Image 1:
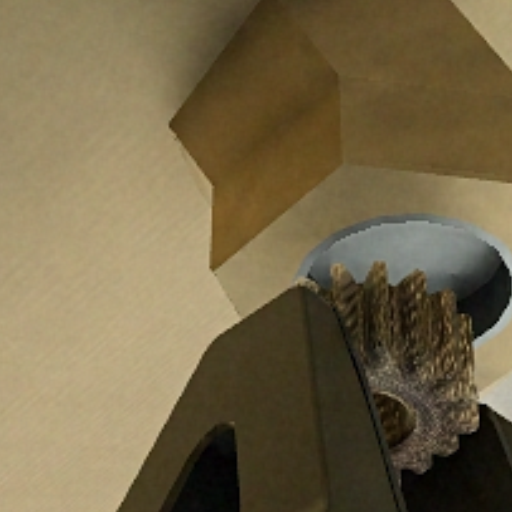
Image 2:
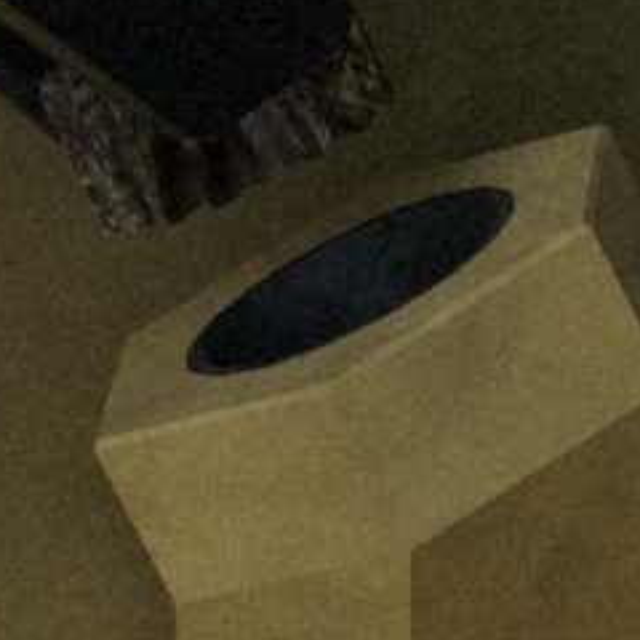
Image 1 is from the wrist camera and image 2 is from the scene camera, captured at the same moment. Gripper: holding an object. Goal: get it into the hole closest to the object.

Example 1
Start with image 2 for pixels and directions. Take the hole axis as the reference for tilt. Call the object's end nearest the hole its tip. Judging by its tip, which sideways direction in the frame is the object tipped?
Left
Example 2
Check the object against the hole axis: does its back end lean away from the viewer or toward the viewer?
away
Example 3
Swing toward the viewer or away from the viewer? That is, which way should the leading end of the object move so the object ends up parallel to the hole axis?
away
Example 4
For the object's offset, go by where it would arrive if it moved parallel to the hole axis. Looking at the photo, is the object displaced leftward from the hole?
Yes
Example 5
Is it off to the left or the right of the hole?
left
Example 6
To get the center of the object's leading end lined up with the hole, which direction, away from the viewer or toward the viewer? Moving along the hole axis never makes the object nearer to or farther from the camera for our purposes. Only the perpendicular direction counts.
toward
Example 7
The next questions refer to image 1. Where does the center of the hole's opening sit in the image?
(407, 293)
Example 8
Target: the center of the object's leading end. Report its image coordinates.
(365, 338)
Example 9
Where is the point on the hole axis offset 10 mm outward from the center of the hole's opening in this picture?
(412, 369)
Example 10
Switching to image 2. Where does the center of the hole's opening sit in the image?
(350, 280)
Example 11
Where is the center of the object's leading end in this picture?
(250, 165)
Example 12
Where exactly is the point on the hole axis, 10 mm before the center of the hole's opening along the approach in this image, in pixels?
(280, 148)
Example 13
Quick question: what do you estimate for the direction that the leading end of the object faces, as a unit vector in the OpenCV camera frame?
[0.42, 0.88, 0.22]
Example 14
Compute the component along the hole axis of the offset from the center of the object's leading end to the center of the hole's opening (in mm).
8.6 mm
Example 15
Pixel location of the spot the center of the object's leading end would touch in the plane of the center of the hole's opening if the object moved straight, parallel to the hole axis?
(310, 278)
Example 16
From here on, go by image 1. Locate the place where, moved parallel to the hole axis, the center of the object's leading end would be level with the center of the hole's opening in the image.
(362, 273)
